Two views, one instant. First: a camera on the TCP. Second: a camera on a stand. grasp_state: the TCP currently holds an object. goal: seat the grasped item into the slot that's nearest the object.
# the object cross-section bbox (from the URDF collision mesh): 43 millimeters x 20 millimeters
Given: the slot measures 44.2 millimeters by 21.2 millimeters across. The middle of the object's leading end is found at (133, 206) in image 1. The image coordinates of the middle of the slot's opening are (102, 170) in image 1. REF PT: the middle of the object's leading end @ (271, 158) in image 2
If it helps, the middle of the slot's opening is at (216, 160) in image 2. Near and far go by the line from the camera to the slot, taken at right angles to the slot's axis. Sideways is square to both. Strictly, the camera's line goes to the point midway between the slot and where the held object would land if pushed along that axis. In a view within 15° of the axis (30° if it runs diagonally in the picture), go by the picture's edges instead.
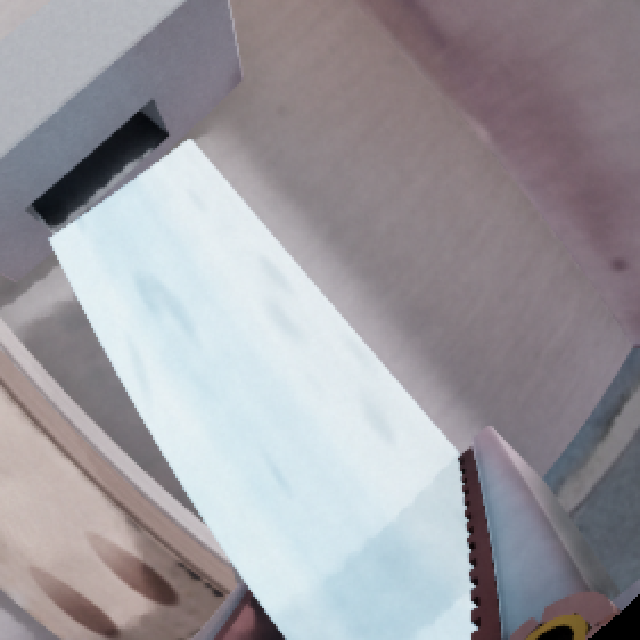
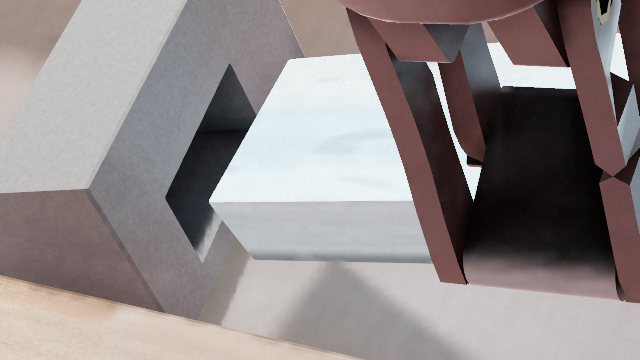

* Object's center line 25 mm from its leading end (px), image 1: (182, 279)
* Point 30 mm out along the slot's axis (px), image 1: (175, 245)
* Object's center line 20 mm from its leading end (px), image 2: (342, 156)
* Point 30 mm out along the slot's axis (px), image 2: (334, 153)
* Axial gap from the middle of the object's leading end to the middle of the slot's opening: 14.4 mm
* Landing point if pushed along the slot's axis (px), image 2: (215, 161)
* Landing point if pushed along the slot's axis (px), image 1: (100, 171)
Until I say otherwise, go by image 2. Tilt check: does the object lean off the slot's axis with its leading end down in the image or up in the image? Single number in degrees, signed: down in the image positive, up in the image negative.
-1
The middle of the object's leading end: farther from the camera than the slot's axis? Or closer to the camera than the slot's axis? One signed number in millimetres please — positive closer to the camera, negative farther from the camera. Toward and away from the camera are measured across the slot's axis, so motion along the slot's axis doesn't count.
0.5
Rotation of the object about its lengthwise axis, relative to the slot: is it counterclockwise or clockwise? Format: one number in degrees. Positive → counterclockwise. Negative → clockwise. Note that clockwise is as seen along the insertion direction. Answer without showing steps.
3
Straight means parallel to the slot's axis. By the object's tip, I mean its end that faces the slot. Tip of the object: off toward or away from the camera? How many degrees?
Away, 12°
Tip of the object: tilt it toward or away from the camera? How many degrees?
Toward, 12°
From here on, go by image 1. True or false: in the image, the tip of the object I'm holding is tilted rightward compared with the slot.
True
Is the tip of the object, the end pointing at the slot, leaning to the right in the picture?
Yes
